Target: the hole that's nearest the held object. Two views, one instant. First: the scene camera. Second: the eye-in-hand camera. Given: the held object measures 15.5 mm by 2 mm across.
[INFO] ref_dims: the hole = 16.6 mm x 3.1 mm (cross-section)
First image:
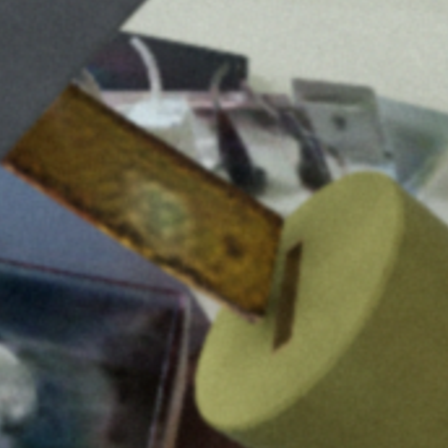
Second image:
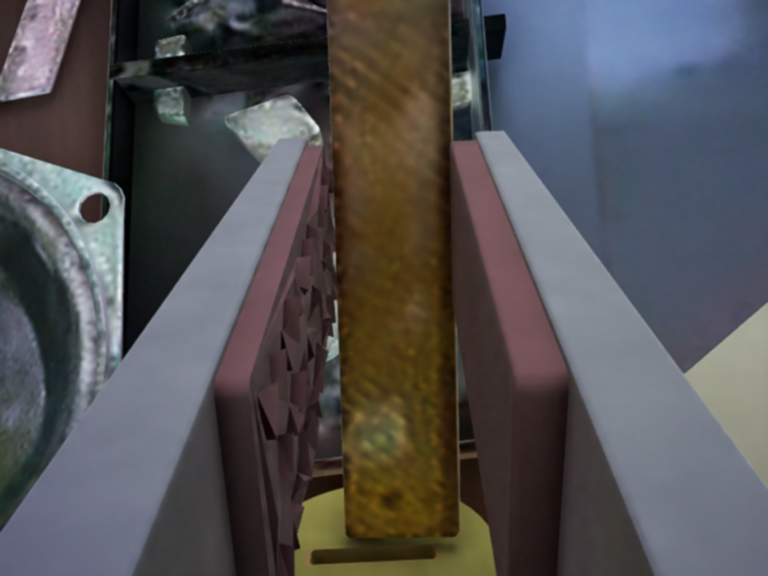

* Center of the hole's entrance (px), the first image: (288, 292)
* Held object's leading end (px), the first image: (275, 273)
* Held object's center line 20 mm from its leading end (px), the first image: (128, 181)
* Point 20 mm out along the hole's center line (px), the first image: (143, 187)
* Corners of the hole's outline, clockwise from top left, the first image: (286, 252), (303, 238), (291, 339), (271, 353)
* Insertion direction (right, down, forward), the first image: [0.79, 0.59, 0.16]
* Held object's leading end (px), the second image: (401, 538)
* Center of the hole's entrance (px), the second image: (372, 554)
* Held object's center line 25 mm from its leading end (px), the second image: (395, 361)
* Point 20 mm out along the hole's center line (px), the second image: (361, 420)
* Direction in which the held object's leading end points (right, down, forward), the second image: [0.03, 0.97, 0.23]
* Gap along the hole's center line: 1 mm
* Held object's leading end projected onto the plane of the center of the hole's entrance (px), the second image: (401, 544)
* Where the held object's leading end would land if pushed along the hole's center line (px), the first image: (281, 277)

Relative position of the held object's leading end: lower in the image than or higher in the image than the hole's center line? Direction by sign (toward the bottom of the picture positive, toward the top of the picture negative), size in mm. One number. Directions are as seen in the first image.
-1

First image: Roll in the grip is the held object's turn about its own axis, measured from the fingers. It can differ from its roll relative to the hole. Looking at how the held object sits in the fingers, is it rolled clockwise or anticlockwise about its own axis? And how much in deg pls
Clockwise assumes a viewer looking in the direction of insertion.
10° clockwise

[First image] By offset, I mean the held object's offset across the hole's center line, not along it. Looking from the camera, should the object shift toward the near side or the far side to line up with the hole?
Near side

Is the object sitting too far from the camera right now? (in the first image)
Yes

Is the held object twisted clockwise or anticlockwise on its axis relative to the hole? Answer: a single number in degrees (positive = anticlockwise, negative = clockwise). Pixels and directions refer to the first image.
-10

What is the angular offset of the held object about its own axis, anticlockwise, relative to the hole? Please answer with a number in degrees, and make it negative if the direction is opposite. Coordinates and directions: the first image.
-10

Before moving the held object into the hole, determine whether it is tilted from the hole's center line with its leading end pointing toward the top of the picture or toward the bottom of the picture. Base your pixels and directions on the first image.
Up

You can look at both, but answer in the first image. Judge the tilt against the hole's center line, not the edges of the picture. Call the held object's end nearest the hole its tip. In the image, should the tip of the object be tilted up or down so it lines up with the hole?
down

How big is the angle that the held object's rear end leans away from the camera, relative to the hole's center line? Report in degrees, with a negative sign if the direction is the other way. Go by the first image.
5

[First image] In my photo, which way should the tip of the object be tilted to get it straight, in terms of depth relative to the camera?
Away from the camera

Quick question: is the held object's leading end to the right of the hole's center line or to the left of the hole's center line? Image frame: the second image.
Right
